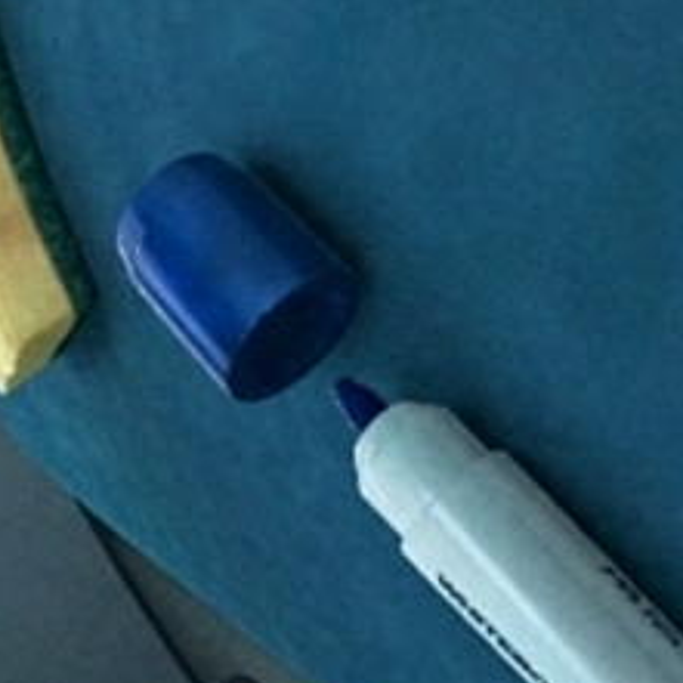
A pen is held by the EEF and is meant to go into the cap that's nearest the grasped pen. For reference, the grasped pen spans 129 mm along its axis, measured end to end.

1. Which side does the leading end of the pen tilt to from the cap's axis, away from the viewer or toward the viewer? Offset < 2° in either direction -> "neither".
neither

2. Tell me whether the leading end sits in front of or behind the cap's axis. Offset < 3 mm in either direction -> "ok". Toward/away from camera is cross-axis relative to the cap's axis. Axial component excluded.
ok

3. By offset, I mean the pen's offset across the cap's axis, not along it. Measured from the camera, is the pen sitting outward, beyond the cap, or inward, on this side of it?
Outward

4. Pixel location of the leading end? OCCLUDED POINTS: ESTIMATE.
(339, 383)

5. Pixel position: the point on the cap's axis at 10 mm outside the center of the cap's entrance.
(348, 395)

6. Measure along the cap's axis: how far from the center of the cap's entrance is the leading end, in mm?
7.1 mm

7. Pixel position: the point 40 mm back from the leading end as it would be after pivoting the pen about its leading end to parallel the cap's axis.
(574, 629)

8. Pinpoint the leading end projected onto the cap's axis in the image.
(333, 378)

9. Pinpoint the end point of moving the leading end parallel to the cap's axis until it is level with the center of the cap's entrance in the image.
(304, 345)

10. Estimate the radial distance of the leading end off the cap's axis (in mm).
2.3 mm
